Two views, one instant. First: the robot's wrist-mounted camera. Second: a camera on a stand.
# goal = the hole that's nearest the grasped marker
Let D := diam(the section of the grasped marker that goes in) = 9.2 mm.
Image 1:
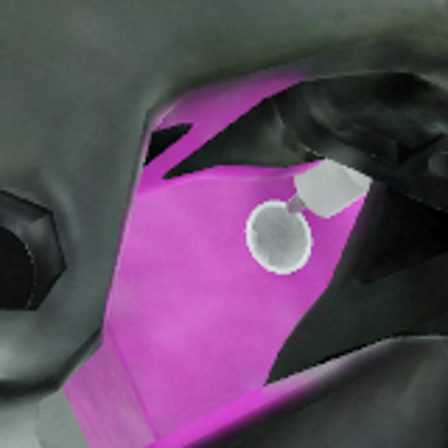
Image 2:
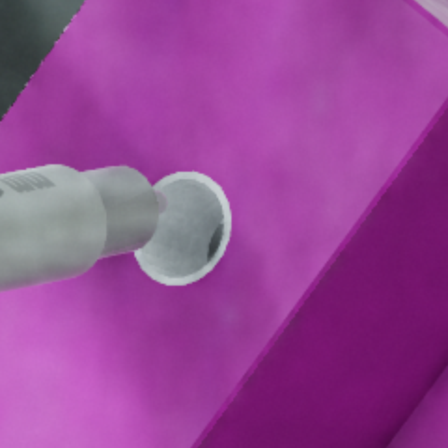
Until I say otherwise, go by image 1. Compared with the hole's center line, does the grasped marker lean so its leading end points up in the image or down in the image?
down
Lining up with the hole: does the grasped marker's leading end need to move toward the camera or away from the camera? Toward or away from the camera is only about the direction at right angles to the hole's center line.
away
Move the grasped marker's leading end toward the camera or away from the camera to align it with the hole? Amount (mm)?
3.0 mm away
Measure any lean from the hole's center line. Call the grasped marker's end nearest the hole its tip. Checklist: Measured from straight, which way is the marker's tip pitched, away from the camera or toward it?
The tip is pitched 17° toward the camera.
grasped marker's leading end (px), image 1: (288, 210)
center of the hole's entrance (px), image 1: (279, 236)
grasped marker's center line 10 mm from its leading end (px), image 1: (329, 181)
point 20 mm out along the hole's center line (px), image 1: (341, 207)
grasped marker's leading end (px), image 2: (162, 201)
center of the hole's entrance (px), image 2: (181, 228)
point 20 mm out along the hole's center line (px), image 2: (81, 192)
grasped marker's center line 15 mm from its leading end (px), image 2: (77, 217)
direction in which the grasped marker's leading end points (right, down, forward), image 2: [0.66, -0.11, 0.74]
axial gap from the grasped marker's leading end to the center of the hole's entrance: 10.9 mm
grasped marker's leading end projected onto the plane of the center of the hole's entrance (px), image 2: (215, 221)
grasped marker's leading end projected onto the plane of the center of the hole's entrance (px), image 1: (257, 226)
